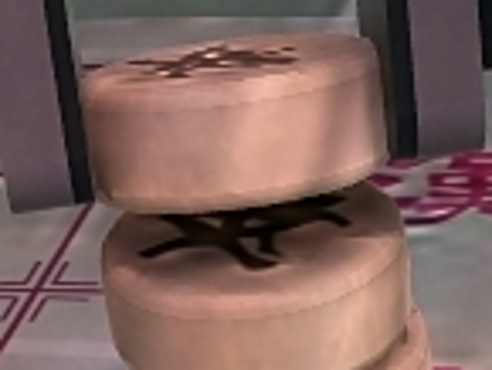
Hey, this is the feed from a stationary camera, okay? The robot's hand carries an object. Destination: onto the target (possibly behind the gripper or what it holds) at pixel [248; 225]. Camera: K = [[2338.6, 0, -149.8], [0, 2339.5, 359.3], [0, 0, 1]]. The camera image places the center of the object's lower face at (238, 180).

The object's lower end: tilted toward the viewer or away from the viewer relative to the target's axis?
Toward
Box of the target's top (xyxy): [98, 155, 401, 302]
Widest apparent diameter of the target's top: 305 px
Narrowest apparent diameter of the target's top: 142 px
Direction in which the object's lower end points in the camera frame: [0.16, 0.96, 0.25]
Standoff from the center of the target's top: 4.4 mm
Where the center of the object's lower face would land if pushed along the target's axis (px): (244, 227)
